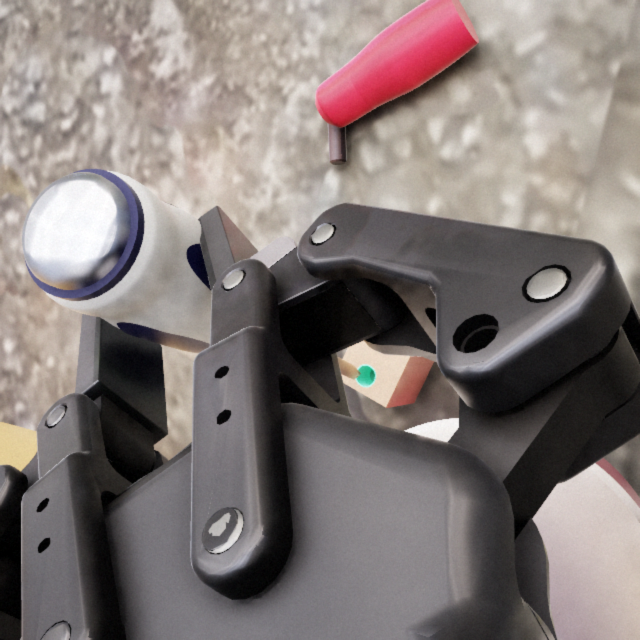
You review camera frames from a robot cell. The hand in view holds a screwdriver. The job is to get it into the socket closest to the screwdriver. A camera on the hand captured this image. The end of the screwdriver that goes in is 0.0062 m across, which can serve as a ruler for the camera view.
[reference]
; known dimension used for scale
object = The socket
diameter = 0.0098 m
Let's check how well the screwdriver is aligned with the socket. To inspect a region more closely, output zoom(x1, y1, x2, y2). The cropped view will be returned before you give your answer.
zoom(300, 340, 400, 440)
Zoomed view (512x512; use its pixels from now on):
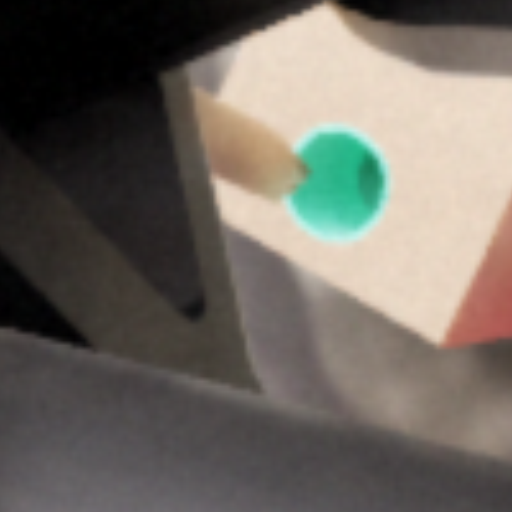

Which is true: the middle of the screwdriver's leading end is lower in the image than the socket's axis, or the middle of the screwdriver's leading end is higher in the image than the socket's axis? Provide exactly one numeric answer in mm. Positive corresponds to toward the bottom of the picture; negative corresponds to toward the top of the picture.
-0.6

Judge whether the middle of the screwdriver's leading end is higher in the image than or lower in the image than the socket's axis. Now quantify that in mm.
higher, 0.6 mm

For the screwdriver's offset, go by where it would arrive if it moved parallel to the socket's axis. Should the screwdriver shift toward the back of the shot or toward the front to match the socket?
Toward the front

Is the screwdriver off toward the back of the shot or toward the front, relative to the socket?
Toward the back

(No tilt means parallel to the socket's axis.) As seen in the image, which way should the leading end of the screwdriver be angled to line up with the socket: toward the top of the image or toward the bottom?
top

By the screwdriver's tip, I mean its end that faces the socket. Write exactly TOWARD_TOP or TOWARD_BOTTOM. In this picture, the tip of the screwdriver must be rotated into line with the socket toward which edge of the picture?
TOWARD_TOP

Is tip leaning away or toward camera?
away
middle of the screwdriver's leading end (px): (298, 180)
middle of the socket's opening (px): (336, 183)
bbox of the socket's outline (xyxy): [288, 131, 384, 235]
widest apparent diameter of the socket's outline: 105 px
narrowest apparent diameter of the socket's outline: 95 px
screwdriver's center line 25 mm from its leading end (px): (220, 140)
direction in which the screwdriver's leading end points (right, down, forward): [0.32, 0.21, 0.92]
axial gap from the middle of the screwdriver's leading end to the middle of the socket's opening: 7.0 mm
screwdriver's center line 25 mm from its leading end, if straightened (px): (183, 187)
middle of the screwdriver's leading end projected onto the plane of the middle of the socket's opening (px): (327, 178)
